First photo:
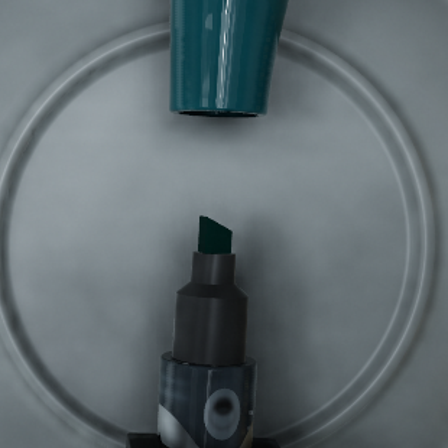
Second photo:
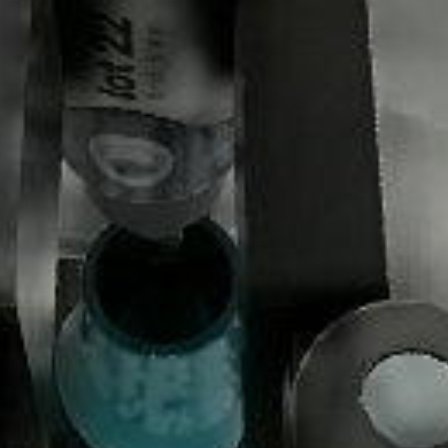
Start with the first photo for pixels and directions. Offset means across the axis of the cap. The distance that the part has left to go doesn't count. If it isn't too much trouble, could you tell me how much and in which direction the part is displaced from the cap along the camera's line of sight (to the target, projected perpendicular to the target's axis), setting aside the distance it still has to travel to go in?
2.0 mm toward the camera
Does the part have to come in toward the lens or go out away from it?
out
